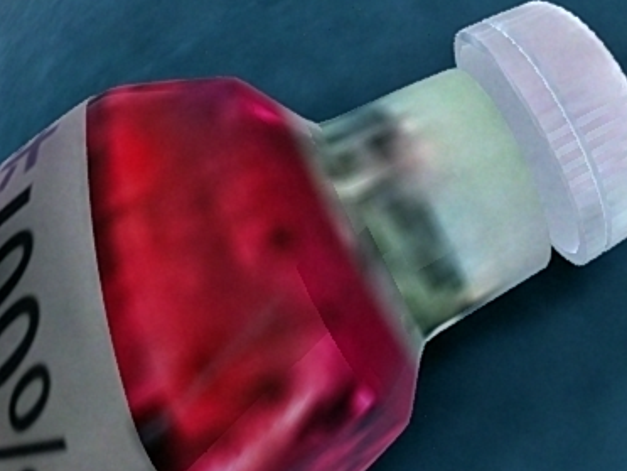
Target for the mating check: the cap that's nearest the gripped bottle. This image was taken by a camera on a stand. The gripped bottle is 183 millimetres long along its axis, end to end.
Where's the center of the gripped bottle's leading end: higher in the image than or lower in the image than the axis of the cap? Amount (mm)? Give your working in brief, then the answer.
Leading end at [492, 170], cap at [515, 150]
Gap along the axis ≈ 4.2 mm
Pushed straight in, it lands at [516, 157]
Its miss has a component of 6.0 px down in the image
Scale that way ≈ 6.61 px/mm
Offset = 6.0 / 6.61 = 0.9 mm
Final answer: 0.9 mm lower

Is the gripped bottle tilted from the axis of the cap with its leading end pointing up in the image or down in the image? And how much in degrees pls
2 deg down

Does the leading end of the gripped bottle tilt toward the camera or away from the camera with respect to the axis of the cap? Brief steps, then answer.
If it were straight, the gripped bottle would be seen about 82° from end-on
It's seen about 75° from end-on
Its rear end leans 82 - 75 = 7° toward the camera, so its leading end points away from the camera
Final answer: Away

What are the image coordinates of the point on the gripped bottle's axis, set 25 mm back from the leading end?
[342, 248]

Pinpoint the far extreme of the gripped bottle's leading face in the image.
[470, 181]

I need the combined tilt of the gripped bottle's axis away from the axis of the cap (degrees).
7
